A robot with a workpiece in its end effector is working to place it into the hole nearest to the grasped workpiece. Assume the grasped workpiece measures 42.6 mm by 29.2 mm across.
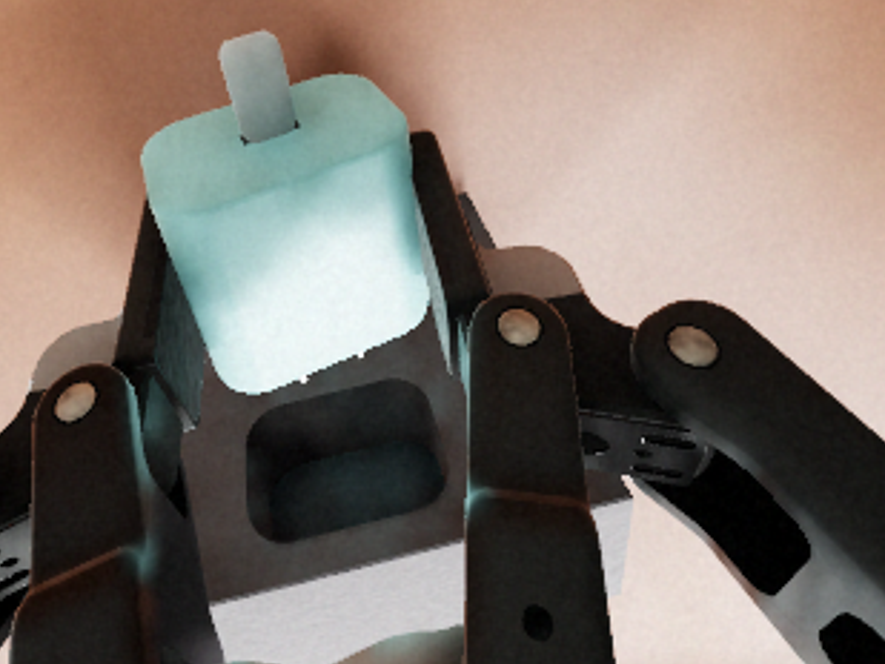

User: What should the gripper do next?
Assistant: Roll the workpiece 12° clockwise, as seen from its back end. Move the workpiece 2.6 mm to the left. Then slide it straight in.
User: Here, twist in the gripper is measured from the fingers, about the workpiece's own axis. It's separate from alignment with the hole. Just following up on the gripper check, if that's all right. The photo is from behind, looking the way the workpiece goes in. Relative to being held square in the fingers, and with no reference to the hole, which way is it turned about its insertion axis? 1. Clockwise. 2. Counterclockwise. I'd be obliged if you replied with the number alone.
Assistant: 2
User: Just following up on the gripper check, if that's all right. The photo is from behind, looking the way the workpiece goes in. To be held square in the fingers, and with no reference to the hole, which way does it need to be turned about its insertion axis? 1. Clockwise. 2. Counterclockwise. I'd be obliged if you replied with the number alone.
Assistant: 1
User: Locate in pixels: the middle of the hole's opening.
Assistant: (342, 452)
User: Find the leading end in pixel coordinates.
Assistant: (328, 359)
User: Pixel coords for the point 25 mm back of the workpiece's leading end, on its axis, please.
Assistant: (306, 274)
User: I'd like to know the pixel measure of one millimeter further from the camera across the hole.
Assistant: 4.0
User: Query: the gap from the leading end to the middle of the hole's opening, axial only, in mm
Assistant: 32.3 mm
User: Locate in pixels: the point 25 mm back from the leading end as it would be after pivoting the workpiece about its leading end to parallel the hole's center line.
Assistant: (305, 275)
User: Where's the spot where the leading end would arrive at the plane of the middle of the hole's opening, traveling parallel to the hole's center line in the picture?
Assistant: (352, 447)
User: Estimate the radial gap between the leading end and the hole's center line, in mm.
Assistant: 2.7 mm
